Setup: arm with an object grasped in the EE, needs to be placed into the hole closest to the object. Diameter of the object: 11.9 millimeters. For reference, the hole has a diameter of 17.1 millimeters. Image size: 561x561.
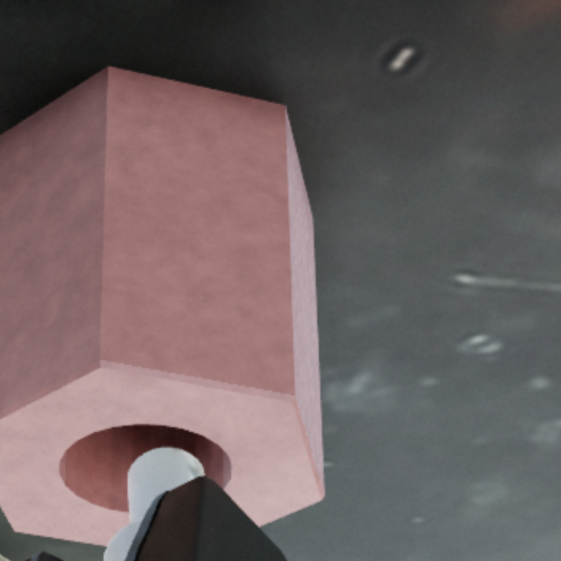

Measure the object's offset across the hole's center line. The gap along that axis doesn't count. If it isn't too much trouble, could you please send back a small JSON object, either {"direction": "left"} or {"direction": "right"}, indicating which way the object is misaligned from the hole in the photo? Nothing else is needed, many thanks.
{"direction": "right"}
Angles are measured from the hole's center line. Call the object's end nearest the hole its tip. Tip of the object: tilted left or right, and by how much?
Left by 3°
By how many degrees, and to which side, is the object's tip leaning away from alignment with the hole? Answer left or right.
3 degrees, left
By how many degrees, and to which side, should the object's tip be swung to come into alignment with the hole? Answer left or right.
3 degrees, right
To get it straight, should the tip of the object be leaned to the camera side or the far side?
Lean it 17° to the camera side.
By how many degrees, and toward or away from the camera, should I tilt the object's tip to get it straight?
17 degrees, toward the camera.
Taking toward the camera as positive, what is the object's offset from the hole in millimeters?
13 mm
